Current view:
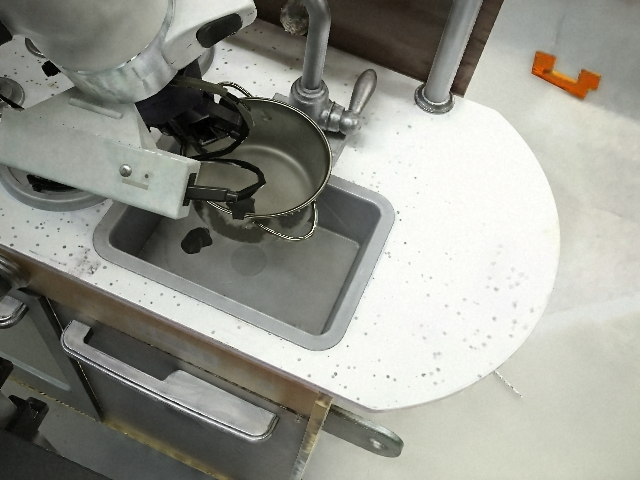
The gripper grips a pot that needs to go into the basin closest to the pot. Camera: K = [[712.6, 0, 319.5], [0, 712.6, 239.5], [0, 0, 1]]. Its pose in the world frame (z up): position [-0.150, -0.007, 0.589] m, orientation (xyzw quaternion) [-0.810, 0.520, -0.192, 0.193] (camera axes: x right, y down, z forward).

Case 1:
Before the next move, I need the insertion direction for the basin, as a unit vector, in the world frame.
[0.00, 0.00, -1.00]

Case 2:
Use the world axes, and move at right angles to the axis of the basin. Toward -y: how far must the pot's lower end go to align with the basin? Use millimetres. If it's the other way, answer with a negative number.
3

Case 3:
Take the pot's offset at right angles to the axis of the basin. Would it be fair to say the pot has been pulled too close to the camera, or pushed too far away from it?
pushed

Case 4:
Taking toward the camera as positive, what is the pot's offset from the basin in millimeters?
-14 mm

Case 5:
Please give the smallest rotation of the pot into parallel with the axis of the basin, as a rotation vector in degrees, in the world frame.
[-2, 0, 0]

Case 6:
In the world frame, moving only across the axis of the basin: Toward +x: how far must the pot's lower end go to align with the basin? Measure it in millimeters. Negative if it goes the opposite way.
-14

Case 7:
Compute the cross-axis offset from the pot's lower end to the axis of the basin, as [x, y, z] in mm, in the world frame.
[-13.5, -3.3, 0.0]

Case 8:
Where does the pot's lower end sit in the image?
(253, 193)

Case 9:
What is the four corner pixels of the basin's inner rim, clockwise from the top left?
(185, 124), (385, 207), (325, 340), (101, 242)

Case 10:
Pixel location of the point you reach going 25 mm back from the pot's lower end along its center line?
(255, 178)

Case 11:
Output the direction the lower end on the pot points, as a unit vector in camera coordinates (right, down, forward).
[-0.13, 0.50, 0.86]

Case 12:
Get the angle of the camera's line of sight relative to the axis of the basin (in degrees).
32 deg

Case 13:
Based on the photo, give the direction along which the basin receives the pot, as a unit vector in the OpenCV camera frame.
[-0.11, 0.51, 0.85]

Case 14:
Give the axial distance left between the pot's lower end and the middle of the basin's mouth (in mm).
32 mm

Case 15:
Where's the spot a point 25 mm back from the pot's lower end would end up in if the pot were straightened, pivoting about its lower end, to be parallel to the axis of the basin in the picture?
(254, 178)

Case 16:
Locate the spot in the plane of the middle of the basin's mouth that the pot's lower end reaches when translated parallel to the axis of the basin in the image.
(252, 212)
